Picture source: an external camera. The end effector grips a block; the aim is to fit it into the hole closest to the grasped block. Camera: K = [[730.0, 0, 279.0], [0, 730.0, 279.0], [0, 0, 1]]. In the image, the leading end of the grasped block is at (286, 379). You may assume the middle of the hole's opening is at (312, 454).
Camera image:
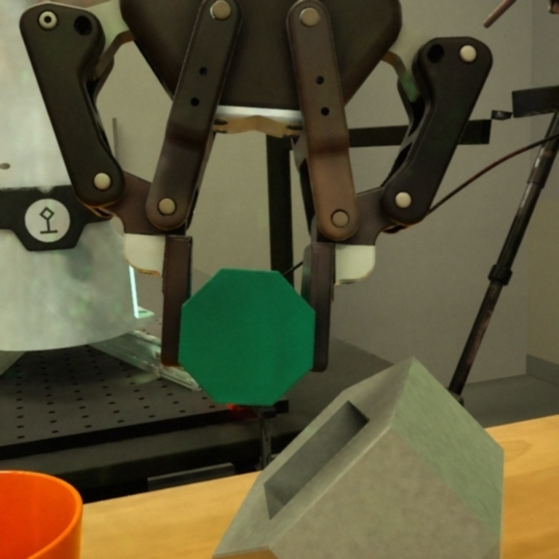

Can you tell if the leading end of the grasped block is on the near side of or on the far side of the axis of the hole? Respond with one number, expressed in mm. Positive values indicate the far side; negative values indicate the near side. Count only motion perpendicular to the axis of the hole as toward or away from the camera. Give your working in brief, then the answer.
Leading end at (286, 379), hole at (312, 454)
Gap along the axis ≈ 22.4 mm
Pushed straight in, it lands at (337, 432)
Its miss has a component of 1.9 px to the near side
Scale that way ≈ 0.76 px/mm
Offset = 1.9 / 0.76 = 2.5 mm
Final answer: -2.5
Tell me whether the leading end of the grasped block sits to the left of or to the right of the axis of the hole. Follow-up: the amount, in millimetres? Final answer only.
10.1 mm right
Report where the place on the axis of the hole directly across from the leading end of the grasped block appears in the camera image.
(261, 402)
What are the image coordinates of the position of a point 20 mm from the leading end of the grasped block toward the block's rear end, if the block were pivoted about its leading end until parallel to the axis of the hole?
(239, 331)
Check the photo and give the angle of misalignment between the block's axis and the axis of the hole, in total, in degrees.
2
